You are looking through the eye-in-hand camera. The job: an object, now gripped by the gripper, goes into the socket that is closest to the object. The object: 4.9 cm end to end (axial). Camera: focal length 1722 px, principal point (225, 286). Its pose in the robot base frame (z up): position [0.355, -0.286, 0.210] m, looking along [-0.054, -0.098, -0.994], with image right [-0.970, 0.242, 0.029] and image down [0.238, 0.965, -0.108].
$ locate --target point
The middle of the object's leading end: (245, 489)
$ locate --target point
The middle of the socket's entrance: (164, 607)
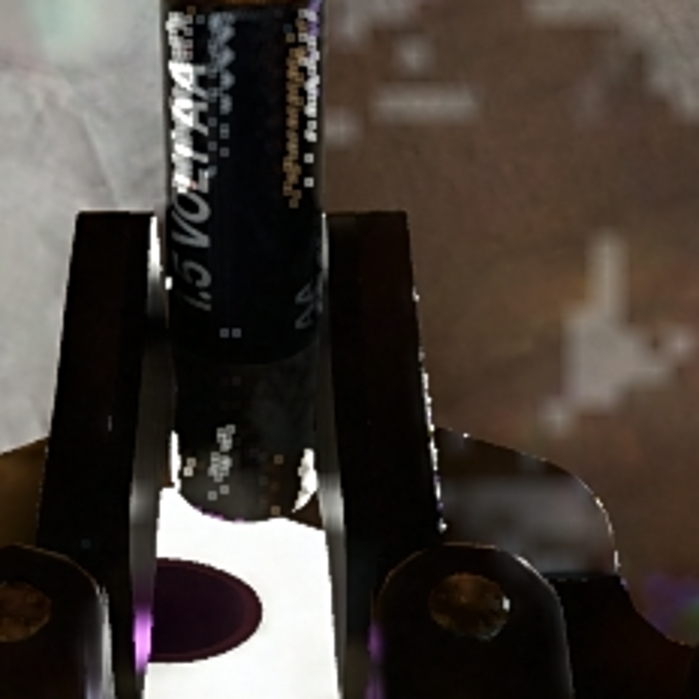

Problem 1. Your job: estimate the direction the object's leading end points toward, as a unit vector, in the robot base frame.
[0.20, 0.78, -0.59]

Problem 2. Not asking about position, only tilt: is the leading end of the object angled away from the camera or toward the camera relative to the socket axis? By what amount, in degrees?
Away, 11°

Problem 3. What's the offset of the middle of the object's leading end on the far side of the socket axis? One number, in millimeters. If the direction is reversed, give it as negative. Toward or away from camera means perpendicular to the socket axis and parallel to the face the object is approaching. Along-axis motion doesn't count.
1.6

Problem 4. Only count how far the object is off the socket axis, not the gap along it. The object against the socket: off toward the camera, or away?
away

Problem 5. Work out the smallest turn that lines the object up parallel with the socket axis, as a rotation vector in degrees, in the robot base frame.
[10, -4, -1]

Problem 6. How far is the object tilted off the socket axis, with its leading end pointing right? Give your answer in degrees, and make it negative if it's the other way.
1

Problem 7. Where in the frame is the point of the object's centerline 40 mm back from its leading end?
(259, 84)

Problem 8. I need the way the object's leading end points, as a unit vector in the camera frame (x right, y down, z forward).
[-0.02, 0.87, 0.50]

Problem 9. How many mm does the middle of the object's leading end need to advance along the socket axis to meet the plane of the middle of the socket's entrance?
11.7 mm

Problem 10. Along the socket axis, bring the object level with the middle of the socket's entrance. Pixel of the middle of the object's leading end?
(238, 602)
